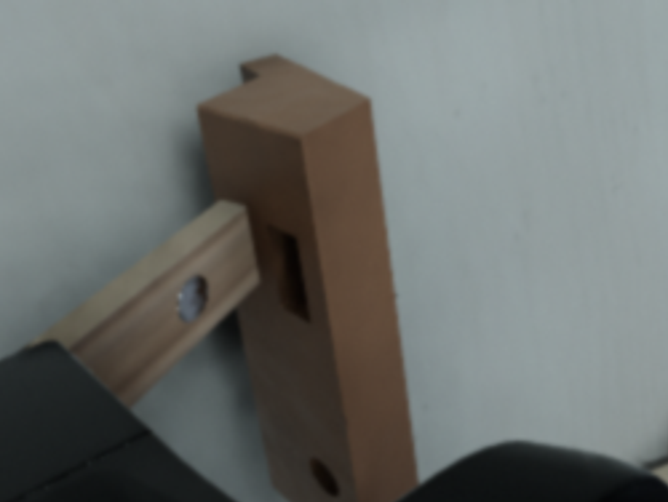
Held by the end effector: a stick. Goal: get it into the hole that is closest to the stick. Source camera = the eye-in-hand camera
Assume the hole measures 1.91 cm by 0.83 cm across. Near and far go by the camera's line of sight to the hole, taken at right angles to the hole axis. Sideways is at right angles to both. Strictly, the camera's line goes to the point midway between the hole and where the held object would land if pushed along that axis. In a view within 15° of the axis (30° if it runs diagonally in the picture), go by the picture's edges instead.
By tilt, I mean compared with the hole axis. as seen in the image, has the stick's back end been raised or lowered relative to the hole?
it's been lowered.
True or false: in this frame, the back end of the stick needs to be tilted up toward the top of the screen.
True
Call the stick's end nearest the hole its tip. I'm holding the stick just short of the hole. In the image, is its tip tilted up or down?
Up
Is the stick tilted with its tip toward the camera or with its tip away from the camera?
It's tilted 8.6° with its tip away from the camera.
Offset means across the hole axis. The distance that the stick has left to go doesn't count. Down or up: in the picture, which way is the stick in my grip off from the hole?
up
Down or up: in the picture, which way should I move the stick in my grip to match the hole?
down
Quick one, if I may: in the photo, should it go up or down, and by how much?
Down, 10 mm
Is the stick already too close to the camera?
No
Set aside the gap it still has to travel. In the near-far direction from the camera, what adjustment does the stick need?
Move it nearer the camera.
